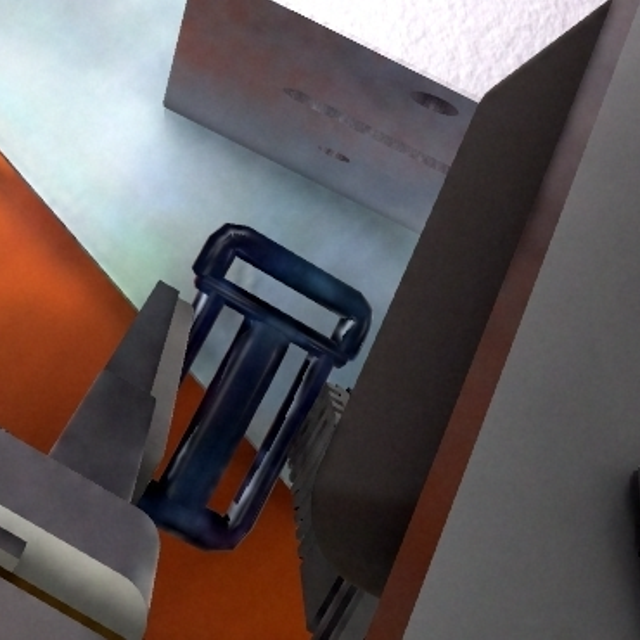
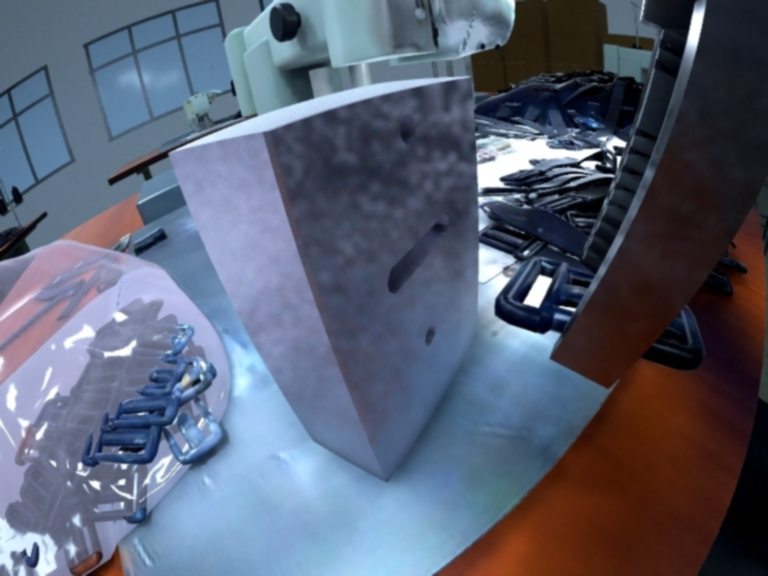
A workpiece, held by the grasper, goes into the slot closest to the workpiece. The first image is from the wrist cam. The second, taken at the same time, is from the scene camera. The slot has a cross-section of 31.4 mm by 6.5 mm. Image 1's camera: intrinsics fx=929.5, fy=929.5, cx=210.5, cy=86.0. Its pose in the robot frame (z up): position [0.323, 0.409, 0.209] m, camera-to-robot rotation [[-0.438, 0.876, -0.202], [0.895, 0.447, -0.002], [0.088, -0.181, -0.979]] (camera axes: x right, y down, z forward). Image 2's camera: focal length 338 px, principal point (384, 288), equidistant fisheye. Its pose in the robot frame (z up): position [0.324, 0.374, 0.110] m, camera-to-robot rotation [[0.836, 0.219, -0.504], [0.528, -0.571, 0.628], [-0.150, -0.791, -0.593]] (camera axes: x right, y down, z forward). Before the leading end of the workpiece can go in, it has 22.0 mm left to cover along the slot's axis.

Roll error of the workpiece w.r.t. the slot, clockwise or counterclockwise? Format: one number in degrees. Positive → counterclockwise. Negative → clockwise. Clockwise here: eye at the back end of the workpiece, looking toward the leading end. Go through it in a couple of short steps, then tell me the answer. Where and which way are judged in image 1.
Across its leading end, its midline runs from (229, 215) to (375, 301)
Matched to the slot, that would run from (226, 215) to (381, 303)
So it's rolled about 11° clockwise
Final answer: -11

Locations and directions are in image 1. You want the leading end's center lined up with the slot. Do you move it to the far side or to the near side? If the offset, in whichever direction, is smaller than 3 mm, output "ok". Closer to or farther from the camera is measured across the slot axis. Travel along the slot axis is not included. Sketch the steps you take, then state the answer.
Image 1: leading end at (303, 259), slot at (374, 133)
Image 2: leading end at (510, 281), slot at (422, 249)
Let g be the gap along the axis, d the offset away from image 1's camera, and s the offset to the right in image 1
s ≈ -1.8 mm
In image 1 it looks 21.9 mm out along the axis: 0.97 g + 0.23 d = 21.9
In image 2 it looks 2.9 mm across the axis (down is positive): 0.71 d - 0.7 s = 2.9
Solving: g = 22.0 mm, d = 2.3 mm
Final answer: ok

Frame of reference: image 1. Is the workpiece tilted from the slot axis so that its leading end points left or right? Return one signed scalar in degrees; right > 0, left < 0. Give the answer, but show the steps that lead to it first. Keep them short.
Leading end at (303, 259)
30 mm back along its center line: (208, 440)
If it were straight, that would be at (218, 446)
The difference has a component of 11.2 px left
At about 6.91 px/mm, that's 11.2 / 6.91 = 1.6 mm
Its back end leans asin(1.6 / 30) = 3° that way, so its leading end points right
Final answer: 3

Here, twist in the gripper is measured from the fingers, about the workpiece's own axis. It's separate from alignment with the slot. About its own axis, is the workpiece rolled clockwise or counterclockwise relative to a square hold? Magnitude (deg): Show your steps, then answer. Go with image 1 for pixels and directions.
Across its leading end, its midline runs from (229, 215) to (375, 301)
Square in the fingers, that would run from (226, 215) to (381, 303)
So it's rolled about 12° clockwise
Final answer: 12° clockwise
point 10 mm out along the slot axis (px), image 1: (347, 191)
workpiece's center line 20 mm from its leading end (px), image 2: (599, 306)
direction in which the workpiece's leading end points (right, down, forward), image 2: [-0.81, -0.26, 0.53]
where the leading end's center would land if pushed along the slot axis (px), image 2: (420, 261)
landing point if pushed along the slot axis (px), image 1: (362, 132)

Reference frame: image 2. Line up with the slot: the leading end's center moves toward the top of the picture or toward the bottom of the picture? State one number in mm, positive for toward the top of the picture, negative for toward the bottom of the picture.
2.9
